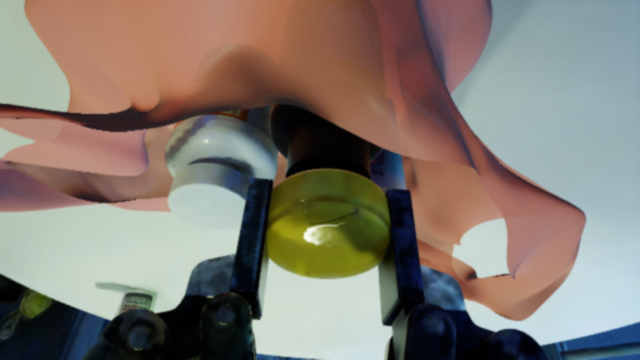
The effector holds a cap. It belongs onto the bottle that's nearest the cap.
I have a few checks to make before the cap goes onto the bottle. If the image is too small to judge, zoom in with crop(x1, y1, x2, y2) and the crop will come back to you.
crop(250, 40, 460, 250)
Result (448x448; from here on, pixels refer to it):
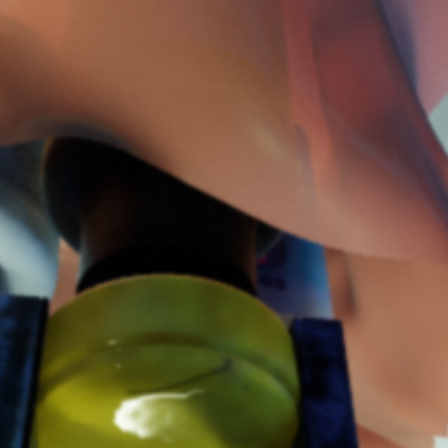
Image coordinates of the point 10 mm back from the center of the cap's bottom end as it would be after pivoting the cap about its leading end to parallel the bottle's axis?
(162, 421)
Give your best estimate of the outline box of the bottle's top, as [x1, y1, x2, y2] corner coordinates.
[75, 243, 256, 354]
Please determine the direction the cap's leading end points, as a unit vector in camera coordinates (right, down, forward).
[0.02, -0.73, 0.68]
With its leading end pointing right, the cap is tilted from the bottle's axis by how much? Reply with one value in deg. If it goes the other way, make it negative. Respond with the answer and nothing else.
-1
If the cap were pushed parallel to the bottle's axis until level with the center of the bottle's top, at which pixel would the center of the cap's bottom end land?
(166, 278)
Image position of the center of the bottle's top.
(165, 303)
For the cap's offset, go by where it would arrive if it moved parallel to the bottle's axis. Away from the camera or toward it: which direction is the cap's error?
Toward the camera.
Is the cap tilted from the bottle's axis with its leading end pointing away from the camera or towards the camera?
away
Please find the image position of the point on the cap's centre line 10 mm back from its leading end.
(163, 418)
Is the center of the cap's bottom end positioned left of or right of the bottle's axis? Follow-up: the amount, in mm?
right, 0.1 mm
